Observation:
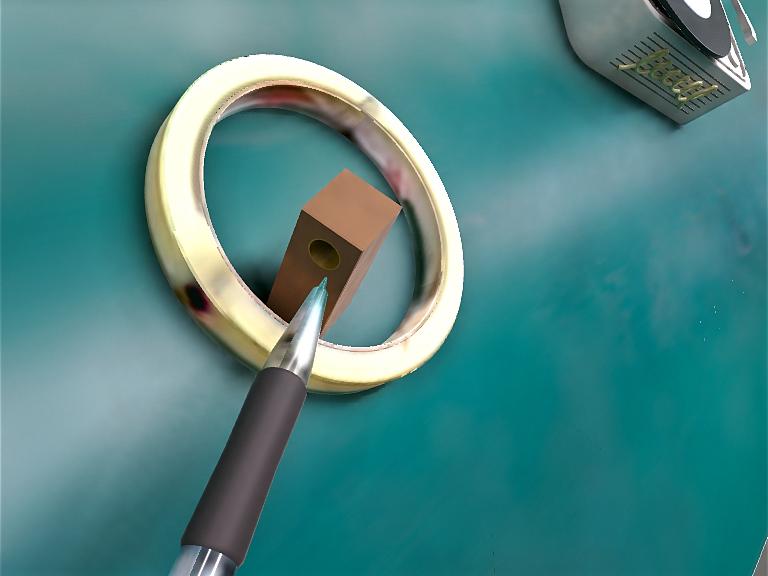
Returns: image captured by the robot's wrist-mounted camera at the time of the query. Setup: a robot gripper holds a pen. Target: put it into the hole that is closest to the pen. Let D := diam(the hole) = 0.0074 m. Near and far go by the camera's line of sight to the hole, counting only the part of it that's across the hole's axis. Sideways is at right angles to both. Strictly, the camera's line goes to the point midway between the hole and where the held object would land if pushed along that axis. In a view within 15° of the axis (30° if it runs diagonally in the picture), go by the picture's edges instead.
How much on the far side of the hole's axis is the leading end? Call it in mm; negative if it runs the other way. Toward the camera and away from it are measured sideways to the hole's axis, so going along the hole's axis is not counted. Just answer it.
-3.5
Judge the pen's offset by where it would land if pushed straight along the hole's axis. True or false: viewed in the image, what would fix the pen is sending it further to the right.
False
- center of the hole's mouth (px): (324, 254)
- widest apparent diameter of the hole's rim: 35 px
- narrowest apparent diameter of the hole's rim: 23 px
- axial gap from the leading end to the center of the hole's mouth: 7.4 mm
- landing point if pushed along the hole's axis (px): (344, 258)
